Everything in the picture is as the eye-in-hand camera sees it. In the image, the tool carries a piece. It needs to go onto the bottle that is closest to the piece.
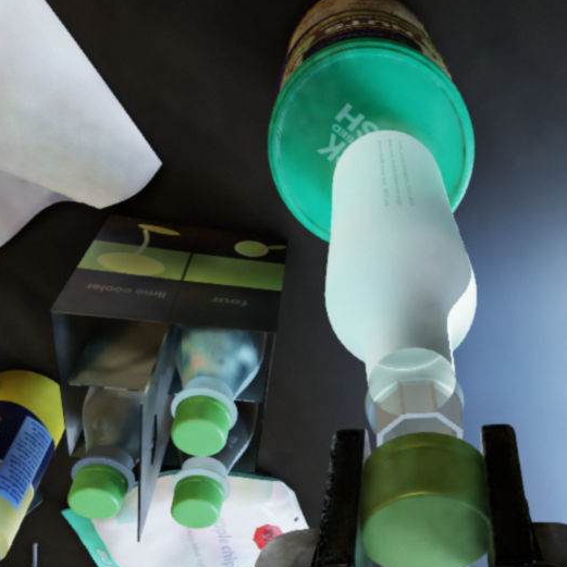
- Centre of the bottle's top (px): (419, 445)
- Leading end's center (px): (425, 478)
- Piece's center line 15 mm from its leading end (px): (426, 534)
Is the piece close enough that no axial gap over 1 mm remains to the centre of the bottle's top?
No
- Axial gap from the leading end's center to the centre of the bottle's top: 19.3 mm
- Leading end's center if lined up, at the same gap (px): (427, 505)
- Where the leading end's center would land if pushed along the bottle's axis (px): (417, 418)
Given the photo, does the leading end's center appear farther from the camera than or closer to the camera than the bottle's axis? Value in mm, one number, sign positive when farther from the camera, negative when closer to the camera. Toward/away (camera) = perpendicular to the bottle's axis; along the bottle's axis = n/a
-8.9
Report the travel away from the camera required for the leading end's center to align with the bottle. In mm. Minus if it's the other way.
8.9
